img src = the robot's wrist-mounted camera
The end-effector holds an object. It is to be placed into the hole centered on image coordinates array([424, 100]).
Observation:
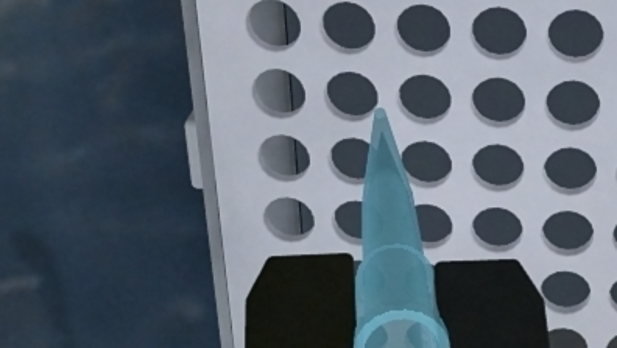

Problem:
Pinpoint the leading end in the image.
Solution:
(380, 112)

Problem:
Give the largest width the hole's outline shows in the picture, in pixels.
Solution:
54 px

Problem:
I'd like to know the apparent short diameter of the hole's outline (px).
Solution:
48 px

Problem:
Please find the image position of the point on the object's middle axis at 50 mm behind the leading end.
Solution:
(393, 264)

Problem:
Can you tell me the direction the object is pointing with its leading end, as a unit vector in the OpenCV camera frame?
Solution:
[-0.08, -0.42, 0.90]

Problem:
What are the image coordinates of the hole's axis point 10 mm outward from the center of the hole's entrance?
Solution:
(414, 131)

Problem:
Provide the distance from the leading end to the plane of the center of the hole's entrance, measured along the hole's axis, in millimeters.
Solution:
3.8 mm

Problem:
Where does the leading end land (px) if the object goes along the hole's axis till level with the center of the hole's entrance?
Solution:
(384, 101)

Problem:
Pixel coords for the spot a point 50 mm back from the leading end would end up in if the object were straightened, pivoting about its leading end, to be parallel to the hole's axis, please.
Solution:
(309, 310)

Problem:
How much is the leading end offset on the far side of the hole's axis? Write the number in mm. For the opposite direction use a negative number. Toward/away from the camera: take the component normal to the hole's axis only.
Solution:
2.2

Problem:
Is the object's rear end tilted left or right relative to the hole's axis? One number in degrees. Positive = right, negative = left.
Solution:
8

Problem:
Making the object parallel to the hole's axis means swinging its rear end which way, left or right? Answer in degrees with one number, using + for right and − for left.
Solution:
-8

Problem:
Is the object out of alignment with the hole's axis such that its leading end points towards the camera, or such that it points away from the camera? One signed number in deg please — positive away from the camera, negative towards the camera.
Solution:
10

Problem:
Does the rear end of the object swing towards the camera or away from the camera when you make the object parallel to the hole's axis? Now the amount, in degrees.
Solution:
away, 10 degrees

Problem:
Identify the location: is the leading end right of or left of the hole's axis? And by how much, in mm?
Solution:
left, 5.4 mm
